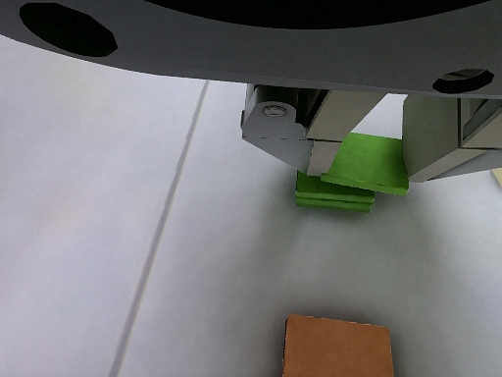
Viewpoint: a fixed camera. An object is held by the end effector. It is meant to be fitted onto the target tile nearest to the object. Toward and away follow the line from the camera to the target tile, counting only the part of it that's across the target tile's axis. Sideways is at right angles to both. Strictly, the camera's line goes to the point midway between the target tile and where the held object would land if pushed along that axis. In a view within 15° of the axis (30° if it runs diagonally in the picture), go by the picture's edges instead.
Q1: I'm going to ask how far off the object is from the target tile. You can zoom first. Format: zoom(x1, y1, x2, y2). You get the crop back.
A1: zoom(230, 50, 460, 280)
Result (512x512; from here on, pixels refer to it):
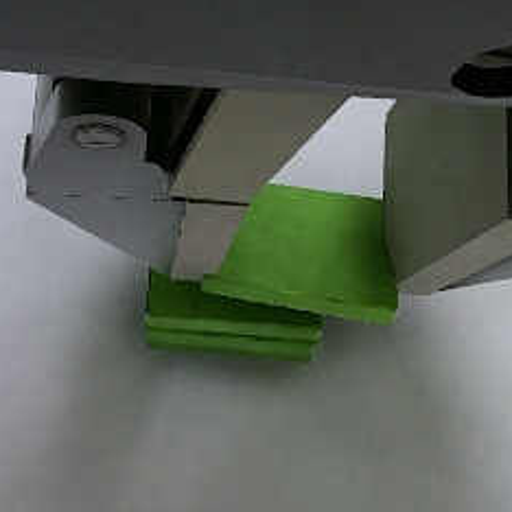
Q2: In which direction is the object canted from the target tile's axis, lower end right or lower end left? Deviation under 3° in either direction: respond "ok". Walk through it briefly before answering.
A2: Lower end at (300, 252)
10 mm back along its center line: (314, 196)
If it were straight, that would be at (316, 202)
The difference has a component of 2.4 px left
At about 7.52 px/mm, that's 2.4 / 7.52 = 0.3 mm
Its upper end leans asin(0.3 / 10) = 2° that way, so its lower end points right
=> ok
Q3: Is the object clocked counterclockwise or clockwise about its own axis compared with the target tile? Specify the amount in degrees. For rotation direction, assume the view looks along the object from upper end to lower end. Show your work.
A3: Across its lower end, its midline runs from (214, 238) to (392, 267)
Matched to the target tile, that would run from (213, 246) to (391, 258)
So it's rolled about 9° clockwise
=> Clockwise, 9°
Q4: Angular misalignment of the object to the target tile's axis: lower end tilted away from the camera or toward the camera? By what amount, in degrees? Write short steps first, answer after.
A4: If it were straight, the object would be seen about 46° from end-on
It's seen about 52° from end-on
Its upper end leans 52 - 46 = 6° away from the camera, so its lower end points toward the camera
=> Toward, 6°
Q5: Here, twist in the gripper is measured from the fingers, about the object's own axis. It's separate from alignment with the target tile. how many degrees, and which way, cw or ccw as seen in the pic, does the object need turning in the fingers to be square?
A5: 10° ccw
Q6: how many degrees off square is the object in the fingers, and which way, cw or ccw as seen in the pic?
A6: 10° cw
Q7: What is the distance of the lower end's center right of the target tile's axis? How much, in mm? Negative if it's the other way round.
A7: +9.5
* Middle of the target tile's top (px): (232, 258)
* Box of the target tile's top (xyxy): [144, 198, 325, 330]
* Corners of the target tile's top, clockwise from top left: (154, 198), (311, 208), (325, 330), (144, 315)
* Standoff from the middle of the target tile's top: 4.7 mm
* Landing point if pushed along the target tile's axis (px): (294, 273)
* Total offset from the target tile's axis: 9.5 mm
